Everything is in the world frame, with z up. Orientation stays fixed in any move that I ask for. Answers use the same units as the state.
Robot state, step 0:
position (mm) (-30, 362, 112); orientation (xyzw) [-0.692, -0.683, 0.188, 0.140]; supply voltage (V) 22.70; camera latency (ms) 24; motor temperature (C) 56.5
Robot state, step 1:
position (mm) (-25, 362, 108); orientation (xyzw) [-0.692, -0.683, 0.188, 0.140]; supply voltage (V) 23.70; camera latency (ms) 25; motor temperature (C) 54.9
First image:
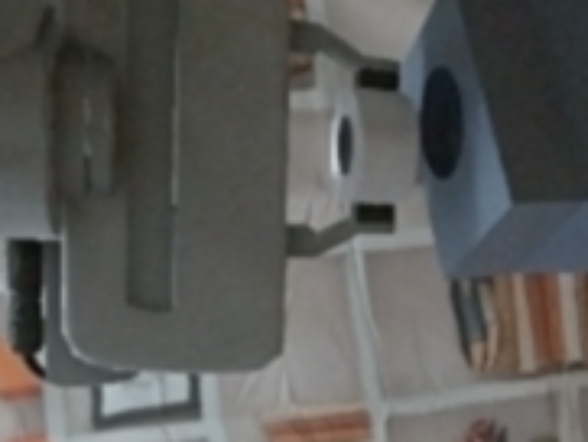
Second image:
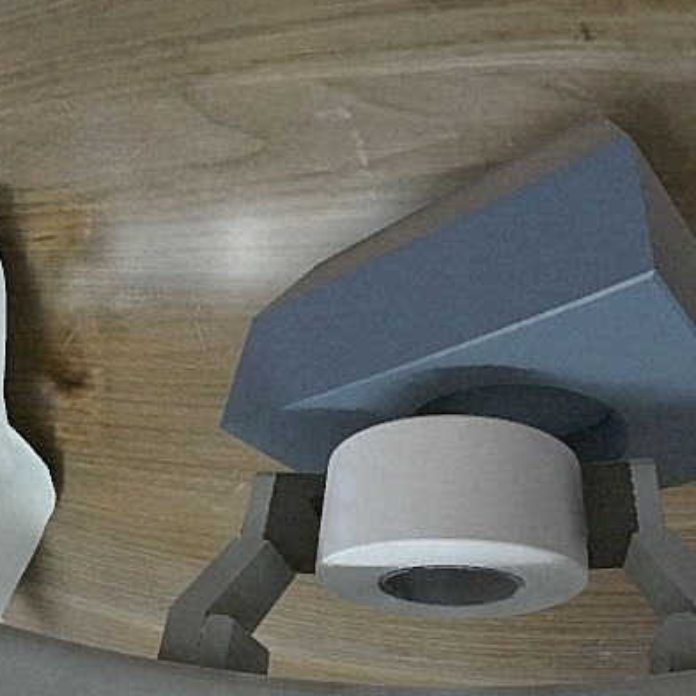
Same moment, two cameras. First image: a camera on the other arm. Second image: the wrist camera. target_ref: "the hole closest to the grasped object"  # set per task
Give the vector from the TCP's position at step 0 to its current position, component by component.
(5, 0, -4)
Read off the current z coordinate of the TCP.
108
